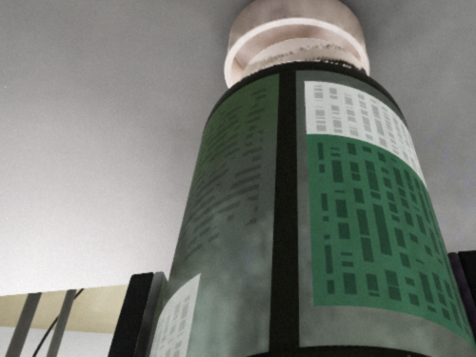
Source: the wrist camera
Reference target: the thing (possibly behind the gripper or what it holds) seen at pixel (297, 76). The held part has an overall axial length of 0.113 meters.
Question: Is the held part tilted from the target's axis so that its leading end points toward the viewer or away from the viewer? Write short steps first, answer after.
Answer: If it were straight, the held part would be seen about 47° from end-on
It's seen about 35° from end-on
Its tail end leans 47 - 35 = 12° toward the viewer, so its leading end points away from the viewer
Answer: Away
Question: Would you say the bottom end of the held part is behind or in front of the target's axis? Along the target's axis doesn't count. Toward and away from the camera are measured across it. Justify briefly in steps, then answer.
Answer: Leading end at [304, 96], target at [297, 76]
Gap along the axis ≈ 8.4 mm
Pushed straight in, it lands at [304, 79]
Its miss has a component of 3.9 px away from the viewer
Scale that way ≈ 1.91 px/mm
Offset = 3.9 / 1.91 = 2.0 mm
Answer: Behind
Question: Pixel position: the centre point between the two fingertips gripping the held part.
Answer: [311, 268]
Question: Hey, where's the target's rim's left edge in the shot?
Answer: [230, 77]
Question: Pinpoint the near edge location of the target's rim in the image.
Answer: [296, 23]
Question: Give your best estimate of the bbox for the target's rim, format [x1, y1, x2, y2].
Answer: [230, 24, 362, 118]
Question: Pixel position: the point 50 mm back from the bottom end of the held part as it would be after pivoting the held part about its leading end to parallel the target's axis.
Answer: [308, 222]
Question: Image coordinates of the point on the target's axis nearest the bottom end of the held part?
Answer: [298, 92]
